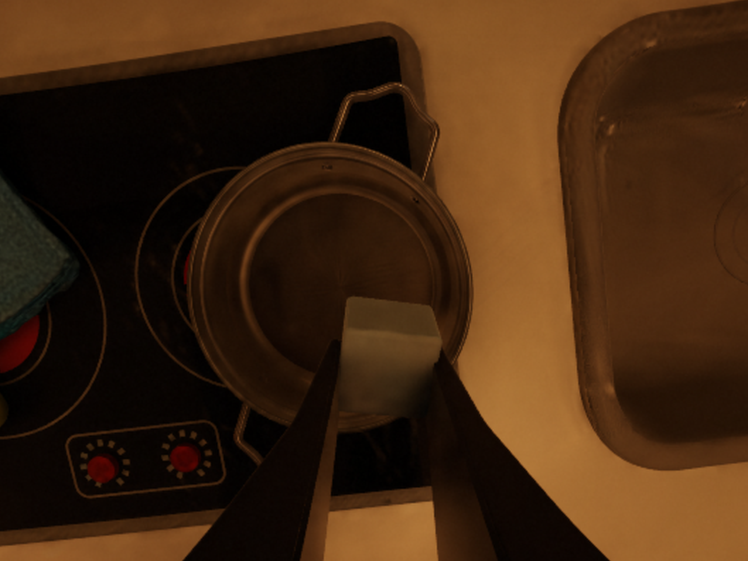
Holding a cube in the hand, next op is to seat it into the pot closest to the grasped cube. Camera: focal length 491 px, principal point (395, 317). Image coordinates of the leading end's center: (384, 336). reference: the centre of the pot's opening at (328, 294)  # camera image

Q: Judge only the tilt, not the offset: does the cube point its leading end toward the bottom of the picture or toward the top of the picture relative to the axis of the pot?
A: Up
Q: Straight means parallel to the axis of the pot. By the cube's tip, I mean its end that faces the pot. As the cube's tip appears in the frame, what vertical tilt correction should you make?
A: Tip tilted down
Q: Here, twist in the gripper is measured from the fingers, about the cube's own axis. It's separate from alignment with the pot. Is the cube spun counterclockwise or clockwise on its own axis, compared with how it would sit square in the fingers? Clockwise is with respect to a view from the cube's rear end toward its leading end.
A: Clockwise
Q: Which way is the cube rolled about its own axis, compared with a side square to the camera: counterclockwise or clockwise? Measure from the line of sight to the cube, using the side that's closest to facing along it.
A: Clockwise
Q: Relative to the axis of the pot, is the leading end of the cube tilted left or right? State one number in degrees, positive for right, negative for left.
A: -4
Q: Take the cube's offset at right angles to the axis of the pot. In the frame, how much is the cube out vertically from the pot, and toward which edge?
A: 10 mm, toward the bottom edge
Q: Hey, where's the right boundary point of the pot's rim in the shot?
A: (470, 294)
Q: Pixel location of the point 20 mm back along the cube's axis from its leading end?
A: (387, 371)
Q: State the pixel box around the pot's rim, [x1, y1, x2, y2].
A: [191, 148, 466, 428]
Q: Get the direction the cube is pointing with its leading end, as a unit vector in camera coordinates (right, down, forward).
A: [-0.05, -0.40, 0.91]
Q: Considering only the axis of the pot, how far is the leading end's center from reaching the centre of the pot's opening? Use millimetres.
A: Unclear from nearly end-on: roughly 22 to 40 mm. A side view would help.
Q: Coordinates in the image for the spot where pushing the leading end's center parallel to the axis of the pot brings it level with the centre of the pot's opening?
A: (388, 322)
